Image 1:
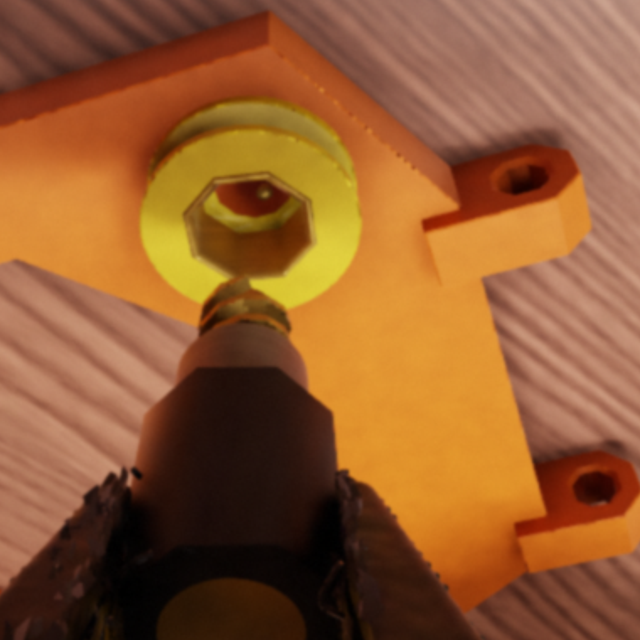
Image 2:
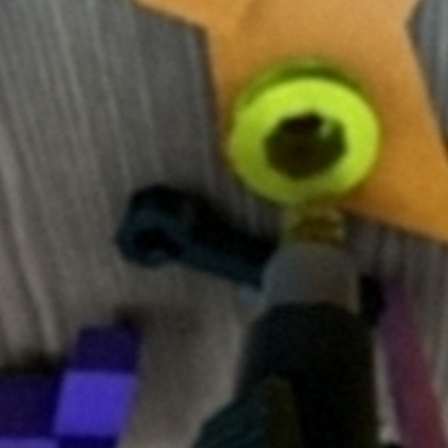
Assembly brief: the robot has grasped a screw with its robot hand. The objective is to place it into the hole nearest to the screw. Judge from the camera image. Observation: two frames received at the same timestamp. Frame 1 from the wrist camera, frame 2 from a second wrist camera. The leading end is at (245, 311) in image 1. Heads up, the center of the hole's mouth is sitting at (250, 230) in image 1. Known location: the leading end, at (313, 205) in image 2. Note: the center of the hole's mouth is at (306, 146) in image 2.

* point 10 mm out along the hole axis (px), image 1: (248, 269)
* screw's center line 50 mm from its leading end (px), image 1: (232, 602)
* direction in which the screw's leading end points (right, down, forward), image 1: [0.00, -0.41, 0.91]
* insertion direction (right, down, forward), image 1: [0.00, -0.53, 0.85]
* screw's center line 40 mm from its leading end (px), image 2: (304, 429)
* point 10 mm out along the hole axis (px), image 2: (308, 175)
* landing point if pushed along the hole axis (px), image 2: (307, 146)
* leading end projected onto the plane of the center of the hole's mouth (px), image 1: (248, 231)

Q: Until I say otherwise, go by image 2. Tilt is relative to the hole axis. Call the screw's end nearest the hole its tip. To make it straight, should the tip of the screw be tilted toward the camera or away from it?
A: The tip should be tilted 5° away from the camera.

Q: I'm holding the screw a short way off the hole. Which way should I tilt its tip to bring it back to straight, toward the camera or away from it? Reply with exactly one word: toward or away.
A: away

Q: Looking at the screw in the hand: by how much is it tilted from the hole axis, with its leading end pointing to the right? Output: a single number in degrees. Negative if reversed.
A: 6

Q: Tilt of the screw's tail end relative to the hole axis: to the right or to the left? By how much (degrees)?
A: left, 6 degrees

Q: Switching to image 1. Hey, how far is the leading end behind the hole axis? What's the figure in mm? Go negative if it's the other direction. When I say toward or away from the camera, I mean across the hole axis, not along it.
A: 0.3
